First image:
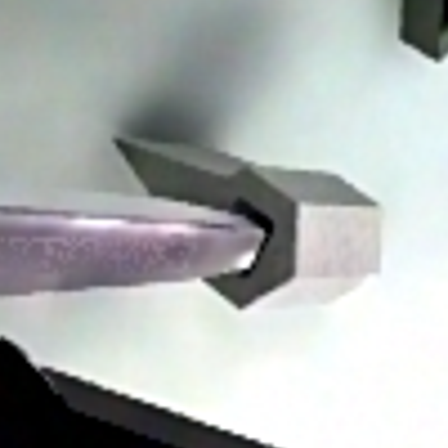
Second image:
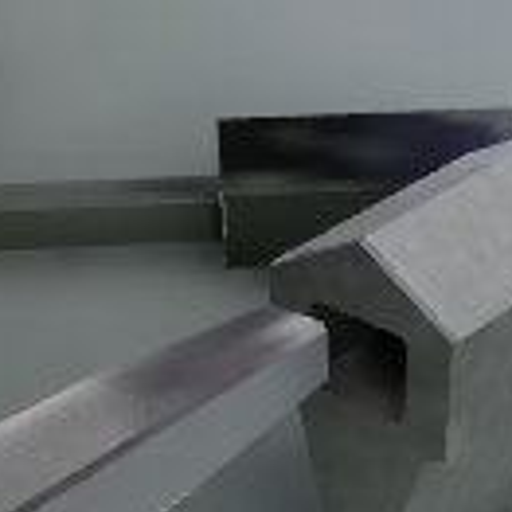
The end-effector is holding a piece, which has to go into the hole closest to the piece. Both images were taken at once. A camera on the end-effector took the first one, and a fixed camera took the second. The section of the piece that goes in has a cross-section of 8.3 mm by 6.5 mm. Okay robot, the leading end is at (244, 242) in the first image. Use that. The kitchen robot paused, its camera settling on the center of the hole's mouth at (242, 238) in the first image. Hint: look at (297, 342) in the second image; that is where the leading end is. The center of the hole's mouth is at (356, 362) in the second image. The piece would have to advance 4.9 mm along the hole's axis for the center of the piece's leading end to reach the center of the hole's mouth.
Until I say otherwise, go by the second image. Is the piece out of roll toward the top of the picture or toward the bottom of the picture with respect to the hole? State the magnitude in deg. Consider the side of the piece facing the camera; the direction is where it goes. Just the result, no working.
Up, 4 degrees

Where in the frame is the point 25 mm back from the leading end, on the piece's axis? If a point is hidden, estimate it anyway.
(29, 500)

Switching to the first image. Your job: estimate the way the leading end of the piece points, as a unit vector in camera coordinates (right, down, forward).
[0.56, -0.04, 0.83]

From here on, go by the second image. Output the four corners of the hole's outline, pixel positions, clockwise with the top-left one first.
(308, 296), (407, 339), (403, 427), (308, 382)

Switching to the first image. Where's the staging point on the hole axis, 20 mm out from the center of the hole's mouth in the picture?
(152, 237)

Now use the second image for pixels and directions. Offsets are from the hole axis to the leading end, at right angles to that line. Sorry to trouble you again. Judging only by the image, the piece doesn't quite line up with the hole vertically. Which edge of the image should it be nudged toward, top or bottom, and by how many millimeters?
Bottom, 3.4 mm

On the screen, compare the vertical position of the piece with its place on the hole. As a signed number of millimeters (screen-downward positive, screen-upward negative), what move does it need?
+3.4 mm

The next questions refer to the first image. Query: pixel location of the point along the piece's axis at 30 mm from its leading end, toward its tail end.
(98, 241)

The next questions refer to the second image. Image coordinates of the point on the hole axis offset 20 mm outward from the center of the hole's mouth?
(163, 483)

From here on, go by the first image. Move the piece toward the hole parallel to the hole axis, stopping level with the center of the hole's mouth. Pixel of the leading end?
(264, 242)

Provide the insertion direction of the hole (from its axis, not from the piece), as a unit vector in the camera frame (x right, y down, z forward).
[0.56, -0.05, 0.82]

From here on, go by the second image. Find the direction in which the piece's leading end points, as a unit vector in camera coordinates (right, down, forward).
[0.67, -0.47, 0.58]

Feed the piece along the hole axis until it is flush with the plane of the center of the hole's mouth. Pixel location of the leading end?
(341, 315)

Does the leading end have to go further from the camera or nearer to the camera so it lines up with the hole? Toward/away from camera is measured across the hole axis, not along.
Further

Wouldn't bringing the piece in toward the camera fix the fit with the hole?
No

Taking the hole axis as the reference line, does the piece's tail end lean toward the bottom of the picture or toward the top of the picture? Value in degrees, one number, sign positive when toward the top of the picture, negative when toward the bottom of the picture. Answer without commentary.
0
